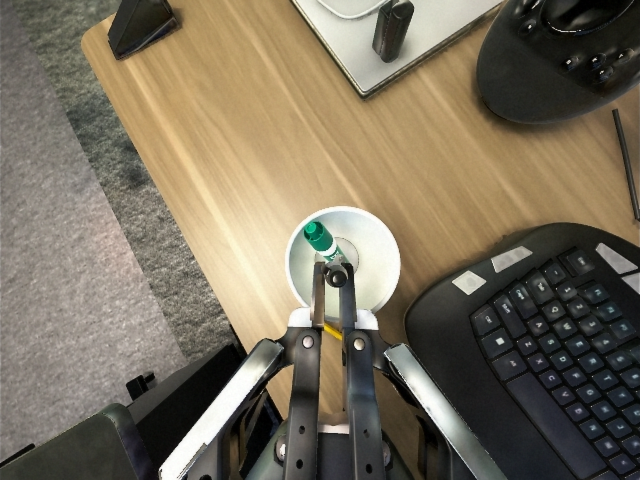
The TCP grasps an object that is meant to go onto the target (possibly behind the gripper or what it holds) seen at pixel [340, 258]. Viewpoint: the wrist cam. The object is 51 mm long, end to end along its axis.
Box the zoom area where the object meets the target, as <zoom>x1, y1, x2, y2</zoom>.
<zoom>280, 220, 380, 320</zoom>
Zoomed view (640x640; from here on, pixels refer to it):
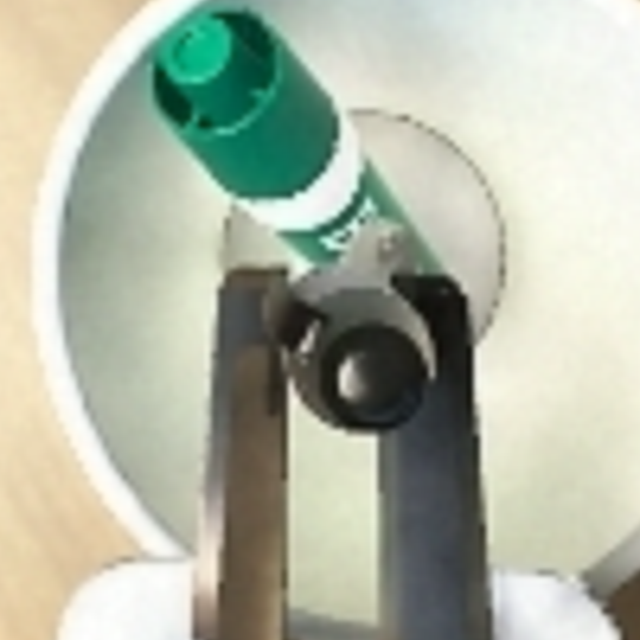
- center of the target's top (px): [388, 243]
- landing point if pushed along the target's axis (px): [333, 307]
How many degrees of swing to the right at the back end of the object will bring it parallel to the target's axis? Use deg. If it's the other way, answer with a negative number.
-2
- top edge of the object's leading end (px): [335, 263]
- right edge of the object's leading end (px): [394, 323]
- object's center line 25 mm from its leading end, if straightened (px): [339, 347]
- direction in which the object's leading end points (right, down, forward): [0.02, 0.08, 1.00]
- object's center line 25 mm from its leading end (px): [349, 343]
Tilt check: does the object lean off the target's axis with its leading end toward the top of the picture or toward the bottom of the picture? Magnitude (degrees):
1° down
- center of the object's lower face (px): [335, 322]
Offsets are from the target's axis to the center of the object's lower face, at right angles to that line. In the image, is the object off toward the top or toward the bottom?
Bottom
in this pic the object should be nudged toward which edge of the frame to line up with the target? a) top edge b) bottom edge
a
